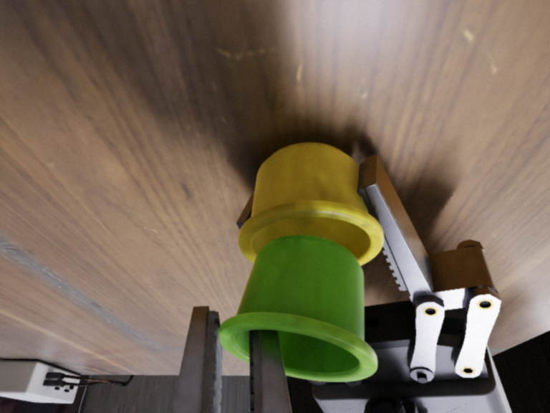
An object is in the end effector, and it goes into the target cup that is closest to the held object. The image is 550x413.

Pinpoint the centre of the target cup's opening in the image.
[309, 248]

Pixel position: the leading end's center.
[309, 262]

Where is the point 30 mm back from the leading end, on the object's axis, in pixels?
[296, 343]

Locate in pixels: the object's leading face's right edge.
[359, 268]

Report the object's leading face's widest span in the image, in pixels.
99 px

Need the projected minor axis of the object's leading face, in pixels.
50 px

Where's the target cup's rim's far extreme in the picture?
[310, 271]

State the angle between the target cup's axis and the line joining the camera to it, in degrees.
63 degrees

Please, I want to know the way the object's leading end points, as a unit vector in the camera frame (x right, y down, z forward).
[0.20, -0.77, 0.61]

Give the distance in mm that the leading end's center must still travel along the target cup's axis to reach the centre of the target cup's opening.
6.1 mm

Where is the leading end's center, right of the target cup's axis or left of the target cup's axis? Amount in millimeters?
Left, 0.3 mm

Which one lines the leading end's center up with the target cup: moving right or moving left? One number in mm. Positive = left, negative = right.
-0.3

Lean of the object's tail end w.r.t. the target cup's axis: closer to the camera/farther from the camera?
Closer

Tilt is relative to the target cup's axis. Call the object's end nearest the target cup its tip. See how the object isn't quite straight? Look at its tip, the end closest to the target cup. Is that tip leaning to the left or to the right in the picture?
Right

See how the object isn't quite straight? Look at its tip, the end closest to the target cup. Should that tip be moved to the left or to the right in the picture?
Left
